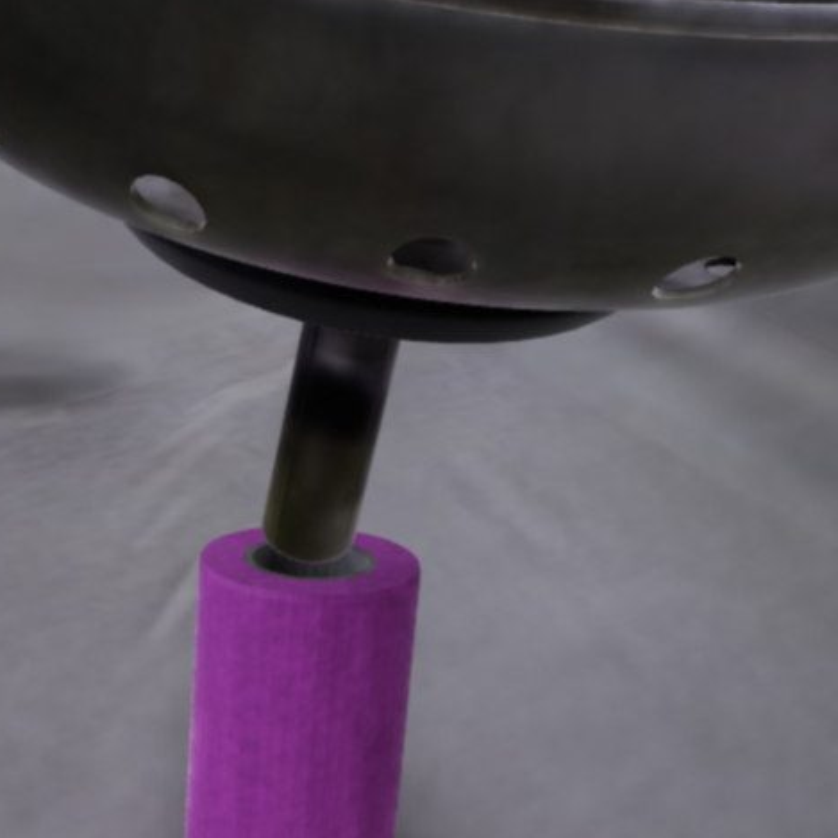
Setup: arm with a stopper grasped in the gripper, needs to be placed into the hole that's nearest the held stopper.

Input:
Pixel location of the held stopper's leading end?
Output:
(304, 546)
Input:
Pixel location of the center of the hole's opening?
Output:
(309, 558)
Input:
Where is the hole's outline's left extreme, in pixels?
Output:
(251, 555)
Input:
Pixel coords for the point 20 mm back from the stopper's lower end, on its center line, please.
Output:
(360, 292)
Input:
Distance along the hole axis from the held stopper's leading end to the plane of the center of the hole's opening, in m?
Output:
0.0041 m
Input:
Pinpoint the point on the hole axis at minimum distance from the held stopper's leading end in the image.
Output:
(313, 508)
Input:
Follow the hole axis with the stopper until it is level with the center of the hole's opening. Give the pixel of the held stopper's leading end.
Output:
(300, 598)
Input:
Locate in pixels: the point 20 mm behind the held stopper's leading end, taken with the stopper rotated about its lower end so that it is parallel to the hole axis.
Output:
(324, 269)
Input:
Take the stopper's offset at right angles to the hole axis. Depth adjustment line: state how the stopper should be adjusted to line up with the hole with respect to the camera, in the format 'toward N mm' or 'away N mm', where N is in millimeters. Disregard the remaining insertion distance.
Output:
away 9.4 mm
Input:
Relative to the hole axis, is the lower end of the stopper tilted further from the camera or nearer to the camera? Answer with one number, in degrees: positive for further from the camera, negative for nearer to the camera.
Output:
12.1
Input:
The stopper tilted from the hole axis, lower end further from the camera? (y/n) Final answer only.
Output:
yes
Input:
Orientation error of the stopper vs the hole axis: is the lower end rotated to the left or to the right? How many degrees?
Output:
left, 7.1°
